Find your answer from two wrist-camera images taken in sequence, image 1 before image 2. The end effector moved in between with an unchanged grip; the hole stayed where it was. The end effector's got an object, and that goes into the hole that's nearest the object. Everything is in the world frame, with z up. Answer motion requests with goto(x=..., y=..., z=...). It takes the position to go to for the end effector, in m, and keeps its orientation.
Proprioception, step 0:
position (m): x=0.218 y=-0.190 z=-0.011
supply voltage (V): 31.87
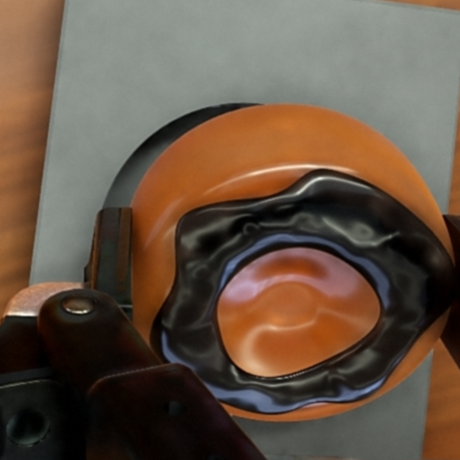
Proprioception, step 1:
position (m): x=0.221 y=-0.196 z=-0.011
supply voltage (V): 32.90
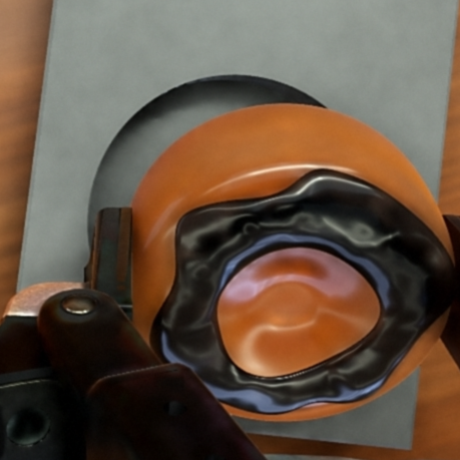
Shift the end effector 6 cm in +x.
goto(x=0.281, y=-0.196, z=-0.011)

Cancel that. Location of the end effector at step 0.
x=0.218 y=-0.190 z=-0.011

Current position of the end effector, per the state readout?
x=0.221 y=-0.196 z=-0.011
